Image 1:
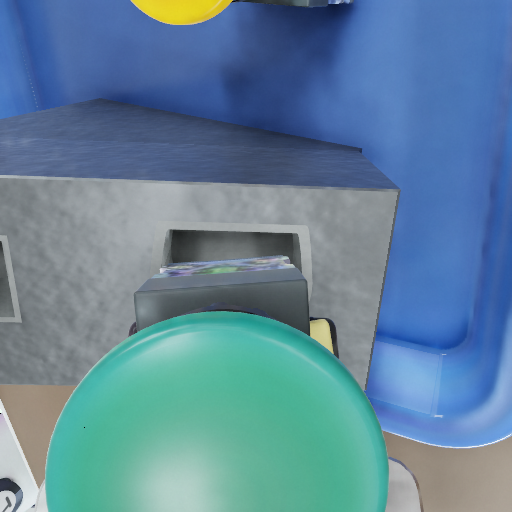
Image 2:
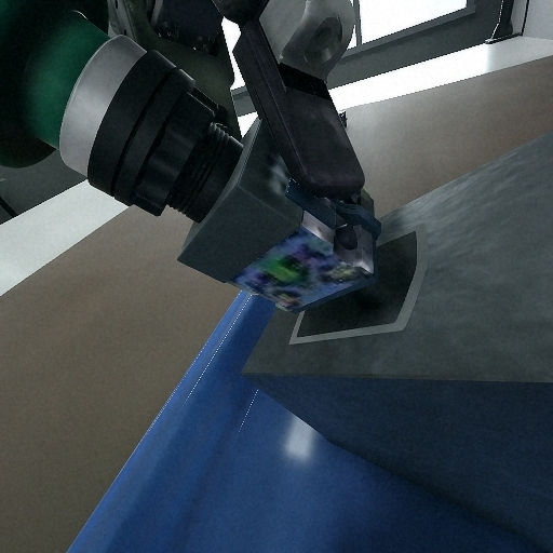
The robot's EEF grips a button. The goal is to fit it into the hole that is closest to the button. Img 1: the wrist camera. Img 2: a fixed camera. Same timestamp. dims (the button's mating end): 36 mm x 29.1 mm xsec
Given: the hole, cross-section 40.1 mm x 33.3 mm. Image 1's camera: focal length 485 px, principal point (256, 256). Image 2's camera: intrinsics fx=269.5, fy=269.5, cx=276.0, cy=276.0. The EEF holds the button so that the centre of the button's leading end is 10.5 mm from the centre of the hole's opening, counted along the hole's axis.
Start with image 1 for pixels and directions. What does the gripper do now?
Tilt the button's rear end 16° further from the camera, pivoting on its leading end. Roll it 6° clockwise, as seen from its rear end. Shift the button 2.0 mm nearer to the camera. Then guide it straight in.

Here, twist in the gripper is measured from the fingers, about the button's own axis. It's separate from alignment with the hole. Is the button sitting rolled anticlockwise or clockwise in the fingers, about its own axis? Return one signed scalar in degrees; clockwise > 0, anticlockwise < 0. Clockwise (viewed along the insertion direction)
-4
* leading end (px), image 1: (229, 311)
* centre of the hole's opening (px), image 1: (231, 286)
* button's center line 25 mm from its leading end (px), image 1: (228, 340)
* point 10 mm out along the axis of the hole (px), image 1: (231, 303)
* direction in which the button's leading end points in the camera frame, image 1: [-0.04, -0.14, 0.99]
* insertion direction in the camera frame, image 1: [-0.03, -0.40, 0.91]
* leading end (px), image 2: (333, 259)
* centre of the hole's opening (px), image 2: (352, 287)
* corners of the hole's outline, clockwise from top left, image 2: (324, 268), (423, 227), (405, 321), (291, 338)
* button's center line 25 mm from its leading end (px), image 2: (265, 215)
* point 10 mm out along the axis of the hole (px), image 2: (331, 265)
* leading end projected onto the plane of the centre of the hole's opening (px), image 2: (355, 282)
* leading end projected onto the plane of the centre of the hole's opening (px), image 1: (230, 292)
